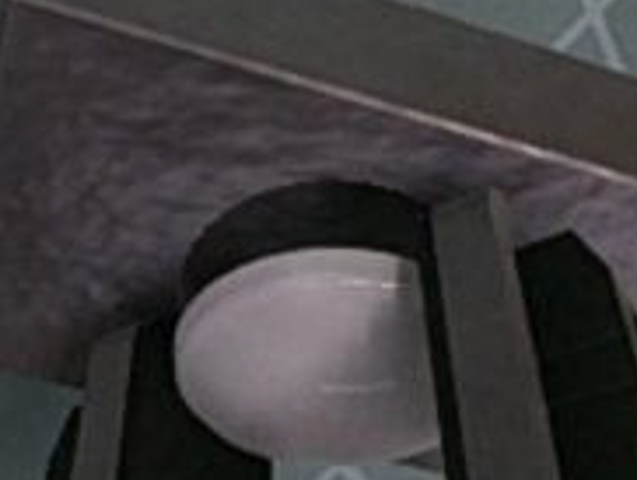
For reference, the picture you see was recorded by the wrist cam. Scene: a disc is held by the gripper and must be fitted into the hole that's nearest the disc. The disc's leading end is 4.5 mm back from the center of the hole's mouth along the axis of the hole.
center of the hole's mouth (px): (328, 299)
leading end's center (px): (333, 312)
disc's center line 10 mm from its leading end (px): (334, 399)
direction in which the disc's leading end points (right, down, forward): [0.03, -0.70, 0.71]
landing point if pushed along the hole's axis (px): (332, 279)
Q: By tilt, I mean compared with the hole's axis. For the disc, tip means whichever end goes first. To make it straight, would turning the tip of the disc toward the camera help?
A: No
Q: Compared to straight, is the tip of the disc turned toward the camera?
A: Yes
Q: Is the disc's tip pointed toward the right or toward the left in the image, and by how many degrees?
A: Toward the right, 2°
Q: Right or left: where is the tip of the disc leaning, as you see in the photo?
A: right
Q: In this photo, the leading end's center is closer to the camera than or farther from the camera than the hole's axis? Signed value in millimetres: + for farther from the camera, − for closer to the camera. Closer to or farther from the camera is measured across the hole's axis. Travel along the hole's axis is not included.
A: -3
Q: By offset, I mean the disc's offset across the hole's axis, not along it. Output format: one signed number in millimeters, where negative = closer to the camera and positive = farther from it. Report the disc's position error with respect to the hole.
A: -3
